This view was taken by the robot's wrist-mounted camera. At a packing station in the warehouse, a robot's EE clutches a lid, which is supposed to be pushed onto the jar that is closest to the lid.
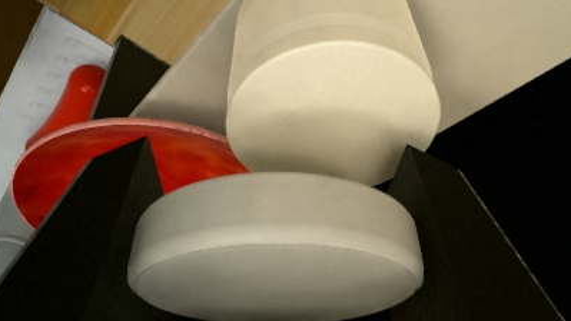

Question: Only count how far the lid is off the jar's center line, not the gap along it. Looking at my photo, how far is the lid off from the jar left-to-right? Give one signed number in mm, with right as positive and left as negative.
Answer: -10 mm
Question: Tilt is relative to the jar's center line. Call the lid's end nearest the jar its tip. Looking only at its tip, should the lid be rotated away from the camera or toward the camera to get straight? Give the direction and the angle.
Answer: Away from the camera, 6°
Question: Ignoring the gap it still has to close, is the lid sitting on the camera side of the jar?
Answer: No
